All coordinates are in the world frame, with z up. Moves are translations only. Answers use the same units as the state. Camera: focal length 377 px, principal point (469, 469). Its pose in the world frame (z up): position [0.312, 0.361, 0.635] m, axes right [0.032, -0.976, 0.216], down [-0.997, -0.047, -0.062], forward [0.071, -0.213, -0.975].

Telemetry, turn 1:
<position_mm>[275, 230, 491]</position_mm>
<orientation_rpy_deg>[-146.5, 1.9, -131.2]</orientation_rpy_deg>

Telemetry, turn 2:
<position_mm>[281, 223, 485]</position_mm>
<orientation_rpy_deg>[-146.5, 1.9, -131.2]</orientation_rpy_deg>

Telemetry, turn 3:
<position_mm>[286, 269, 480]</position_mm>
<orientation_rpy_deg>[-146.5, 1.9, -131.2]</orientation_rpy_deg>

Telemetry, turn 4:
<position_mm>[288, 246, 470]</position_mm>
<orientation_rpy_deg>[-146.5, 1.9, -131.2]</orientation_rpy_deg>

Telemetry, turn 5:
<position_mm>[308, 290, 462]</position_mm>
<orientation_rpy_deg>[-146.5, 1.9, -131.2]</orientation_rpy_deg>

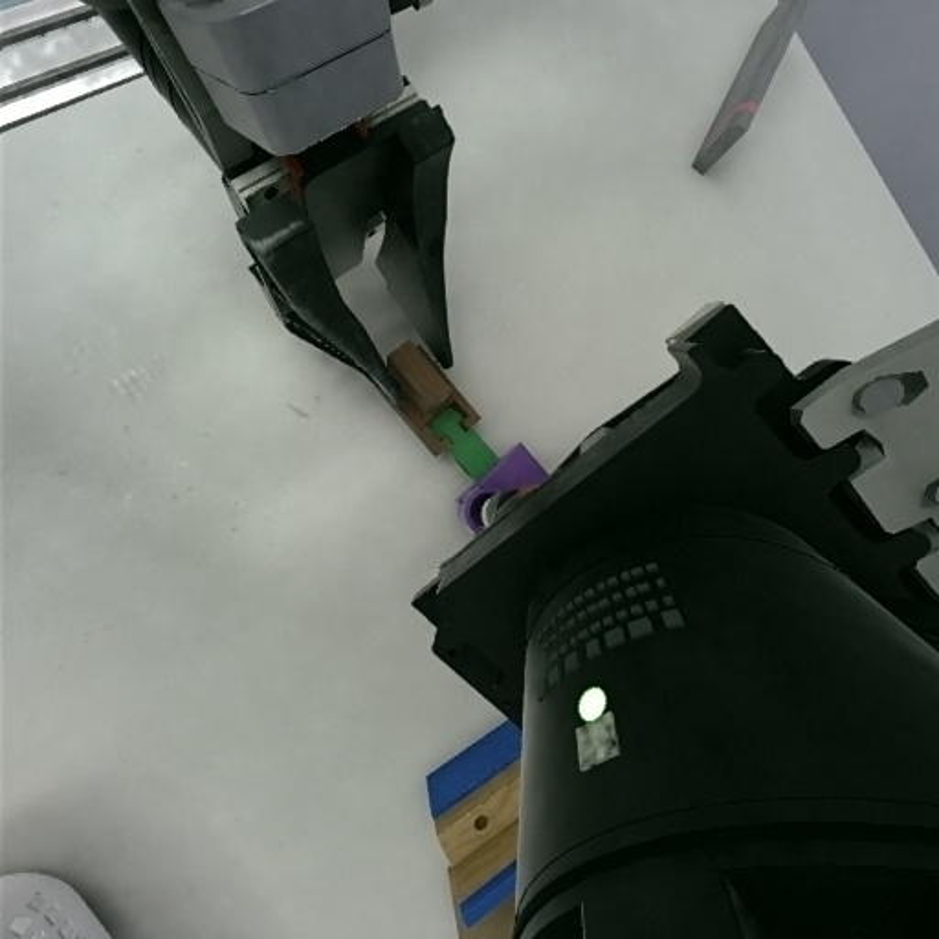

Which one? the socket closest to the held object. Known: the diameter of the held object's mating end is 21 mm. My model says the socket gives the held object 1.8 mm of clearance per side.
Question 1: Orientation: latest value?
[-146.5, 1.9, -131.2]
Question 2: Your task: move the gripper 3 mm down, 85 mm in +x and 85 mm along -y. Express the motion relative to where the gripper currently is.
[85, -85, -3]
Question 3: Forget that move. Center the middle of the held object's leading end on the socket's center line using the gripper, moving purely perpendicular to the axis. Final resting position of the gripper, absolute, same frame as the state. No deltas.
[308, 287, 462]
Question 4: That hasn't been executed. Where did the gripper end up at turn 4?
[288, 246, 470]
